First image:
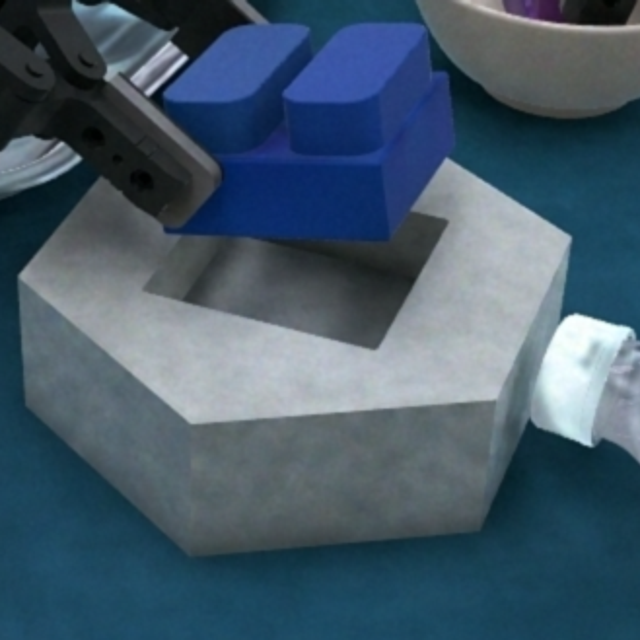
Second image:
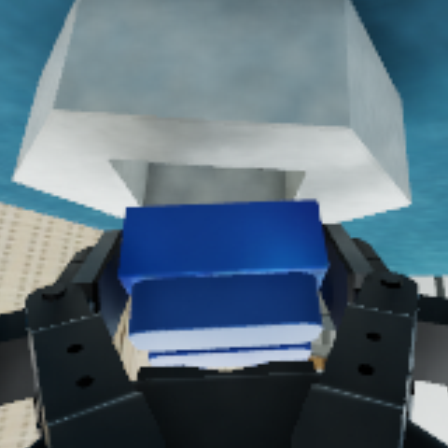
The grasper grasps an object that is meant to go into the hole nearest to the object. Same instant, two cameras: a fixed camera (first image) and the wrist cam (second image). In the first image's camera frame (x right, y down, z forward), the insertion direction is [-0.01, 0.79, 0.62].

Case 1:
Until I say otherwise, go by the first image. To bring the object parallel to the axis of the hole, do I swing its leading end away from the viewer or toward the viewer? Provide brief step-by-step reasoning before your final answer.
If it were straight, the object would be seen about 56° from end-on
It's seen about 66° from end-on
Its rear end leans 66 - 56 = 10° away from the viewer, so its leading end points toward the viewer
So: away
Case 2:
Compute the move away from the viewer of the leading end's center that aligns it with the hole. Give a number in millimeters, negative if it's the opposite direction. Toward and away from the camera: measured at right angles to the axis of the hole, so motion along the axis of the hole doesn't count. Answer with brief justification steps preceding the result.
The first image: leading end at (312, 190), hole at (299, 254)
The second image: leading end at (224, 240), hole at (210, 193)
Let g be the gap along the axis, d the offset away from the first image's camera, and s the offset to the right in the first image
s ≈ 2.8 mm
In the first image it looks 17.1 mm out along the axis: 0.82 g + 0.58 d = 17.1
In the second image it looks 6.4 mm across the axis (right is positive): 0.93 d + 0.38 s = 6.4
Solving: g = 16.8 mm, d = 5.7 mm
So: -5.7
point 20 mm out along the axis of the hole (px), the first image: (302, 192)
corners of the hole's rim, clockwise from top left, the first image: (230, 169), (450, 220), (377, 351), (140, 291)
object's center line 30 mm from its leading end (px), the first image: (299, 85)
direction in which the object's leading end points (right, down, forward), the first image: [0.14, 0.87, 0.47]
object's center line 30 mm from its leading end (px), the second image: (226, 328)
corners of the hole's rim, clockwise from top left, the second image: (106, 158), (307, 170), (285, 218), (141, 209)
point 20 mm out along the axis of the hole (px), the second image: (206, 247)
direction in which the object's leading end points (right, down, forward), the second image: [-0.05, -0.80, 0.60]
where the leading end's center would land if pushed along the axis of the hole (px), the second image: (227, 195)
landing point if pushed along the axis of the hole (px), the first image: (310, 242)
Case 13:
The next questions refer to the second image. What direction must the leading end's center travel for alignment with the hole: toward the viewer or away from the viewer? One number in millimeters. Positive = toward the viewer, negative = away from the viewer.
0.5
